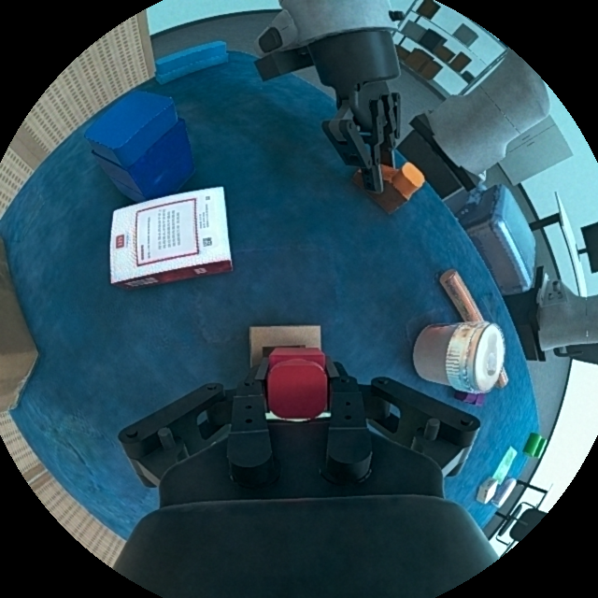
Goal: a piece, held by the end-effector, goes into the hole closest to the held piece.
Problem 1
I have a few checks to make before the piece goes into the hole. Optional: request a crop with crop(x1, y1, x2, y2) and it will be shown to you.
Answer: crop(240, 310, 360, 430)
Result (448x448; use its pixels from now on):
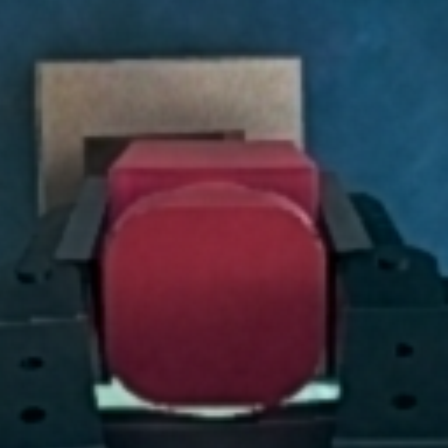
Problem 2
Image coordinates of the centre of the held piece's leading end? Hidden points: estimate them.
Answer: [213, 220]
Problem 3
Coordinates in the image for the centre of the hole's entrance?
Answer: [167, 214]
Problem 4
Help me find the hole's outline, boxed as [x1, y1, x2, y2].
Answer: [82, 130, 249, 297]
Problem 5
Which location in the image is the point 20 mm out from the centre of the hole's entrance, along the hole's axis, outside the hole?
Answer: [187, 234]
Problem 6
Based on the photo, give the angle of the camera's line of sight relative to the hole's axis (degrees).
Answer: 14
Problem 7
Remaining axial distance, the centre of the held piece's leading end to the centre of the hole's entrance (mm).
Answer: Unclear from nearly end-on: about 0 to 10 mm. A side view would help.
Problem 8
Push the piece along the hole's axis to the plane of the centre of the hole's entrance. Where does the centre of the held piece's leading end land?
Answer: [209, 216]
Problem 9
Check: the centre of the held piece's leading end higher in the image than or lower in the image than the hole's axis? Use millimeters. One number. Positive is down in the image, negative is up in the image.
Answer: 0.8
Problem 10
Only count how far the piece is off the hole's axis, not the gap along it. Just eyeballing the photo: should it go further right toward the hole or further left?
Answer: It should go further left.
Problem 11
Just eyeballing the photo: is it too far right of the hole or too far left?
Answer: It's too far right.
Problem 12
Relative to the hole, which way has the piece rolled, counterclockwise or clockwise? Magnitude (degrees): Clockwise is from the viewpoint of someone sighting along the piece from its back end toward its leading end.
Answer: 1° clockwise
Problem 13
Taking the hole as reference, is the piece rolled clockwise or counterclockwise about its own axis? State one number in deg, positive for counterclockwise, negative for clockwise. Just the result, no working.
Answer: -1
